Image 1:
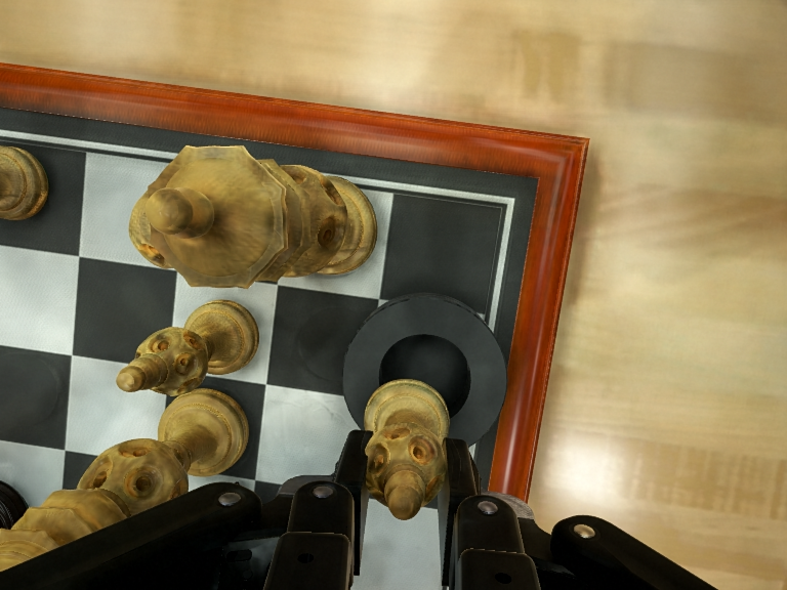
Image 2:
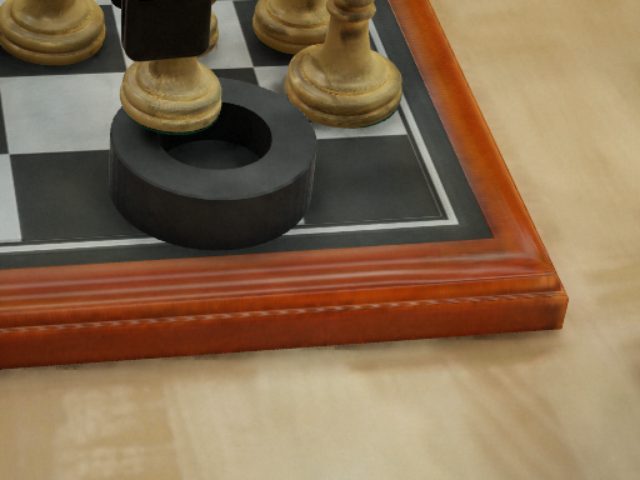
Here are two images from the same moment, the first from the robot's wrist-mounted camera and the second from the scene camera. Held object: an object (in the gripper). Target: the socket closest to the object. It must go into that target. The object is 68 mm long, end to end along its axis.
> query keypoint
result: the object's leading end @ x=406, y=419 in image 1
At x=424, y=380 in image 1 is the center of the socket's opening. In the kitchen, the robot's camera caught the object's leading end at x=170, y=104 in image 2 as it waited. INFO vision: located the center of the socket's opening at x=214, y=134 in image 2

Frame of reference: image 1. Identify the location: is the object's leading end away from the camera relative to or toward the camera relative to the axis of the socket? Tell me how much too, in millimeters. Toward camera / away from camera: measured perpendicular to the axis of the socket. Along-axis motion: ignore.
away, 11.8 mm
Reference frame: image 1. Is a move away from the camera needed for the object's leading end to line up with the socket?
no
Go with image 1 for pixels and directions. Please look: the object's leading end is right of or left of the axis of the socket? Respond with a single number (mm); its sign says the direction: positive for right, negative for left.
-5.5
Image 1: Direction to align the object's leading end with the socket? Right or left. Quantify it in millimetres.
right, 5.5 mm
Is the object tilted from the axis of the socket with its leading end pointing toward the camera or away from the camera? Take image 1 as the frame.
away
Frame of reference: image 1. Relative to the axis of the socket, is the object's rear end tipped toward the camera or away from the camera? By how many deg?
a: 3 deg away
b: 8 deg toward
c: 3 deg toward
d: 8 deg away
c
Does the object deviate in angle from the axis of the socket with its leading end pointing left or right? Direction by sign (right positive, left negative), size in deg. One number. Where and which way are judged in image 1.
-1
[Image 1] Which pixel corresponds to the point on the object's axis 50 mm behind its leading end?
x=404, y=476
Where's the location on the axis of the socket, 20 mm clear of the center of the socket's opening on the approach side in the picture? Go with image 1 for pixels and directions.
x=424, y=396
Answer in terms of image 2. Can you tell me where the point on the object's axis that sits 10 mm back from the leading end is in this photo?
x=173, y=75
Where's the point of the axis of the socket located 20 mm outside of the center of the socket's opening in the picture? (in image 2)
x=218, y=75
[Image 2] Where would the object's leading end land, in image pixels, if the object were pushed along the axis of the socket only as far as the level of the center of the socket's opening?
x=168, y=127
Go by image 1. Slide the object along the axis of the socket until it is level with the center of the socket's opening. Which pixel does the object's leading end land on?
x=407, y=411
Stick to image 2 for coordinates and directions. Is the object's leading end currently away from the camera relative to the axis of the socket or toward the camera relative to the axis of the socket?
away
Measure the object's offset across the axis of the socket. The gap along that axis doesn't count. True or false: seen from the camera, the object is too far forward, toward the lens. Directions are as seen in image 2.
False
